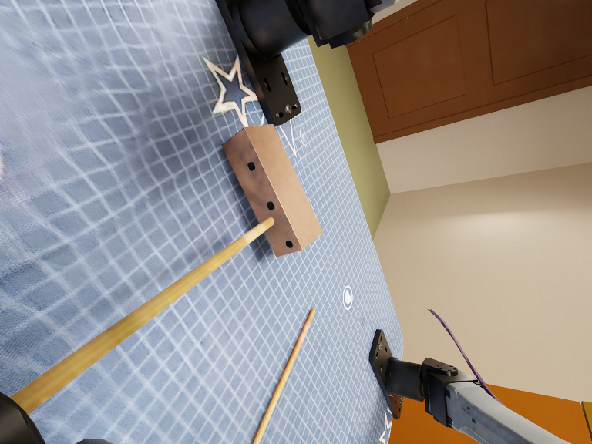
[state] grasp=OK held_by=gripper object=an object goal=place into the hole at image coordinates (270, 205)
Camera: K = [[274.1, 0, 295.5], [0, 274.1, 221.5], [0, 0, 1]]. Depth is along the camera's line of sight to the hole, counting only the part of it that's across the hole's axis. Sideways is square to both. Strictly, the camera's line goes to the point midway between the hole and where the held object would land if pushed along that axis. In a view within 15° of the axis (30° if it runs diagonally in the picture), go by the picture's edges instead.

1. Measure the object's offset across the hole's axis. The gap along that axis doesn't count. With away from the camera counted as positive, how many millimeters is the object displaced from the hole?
-10.7 mm
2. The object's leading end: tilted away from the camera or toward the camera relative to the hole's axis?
Away
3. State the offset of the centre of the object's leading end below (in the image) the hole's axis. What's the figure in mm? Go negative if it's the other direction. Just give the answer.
+11.8
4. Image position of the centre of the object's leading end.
(271, 220)
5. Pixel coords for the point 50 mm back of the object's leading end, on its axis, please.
(245, 239)
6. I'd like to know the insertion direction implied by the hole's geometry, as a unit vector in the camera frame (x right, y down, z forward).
[0.51, -0.34, 0.79]
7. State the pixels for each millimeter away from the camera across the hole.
0.8
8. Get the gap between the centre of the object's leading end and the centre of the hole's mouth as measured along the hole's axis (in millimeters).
20.8 mm
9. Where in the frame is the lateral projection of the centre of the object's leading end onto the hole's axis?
(256, 213)
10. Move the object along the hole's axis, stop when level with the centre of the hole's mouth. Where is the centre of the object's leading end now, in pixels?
(284, 212)
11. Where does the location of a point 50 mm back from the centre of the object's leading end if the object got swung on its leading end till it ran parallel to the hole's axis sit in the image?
(229, 244)
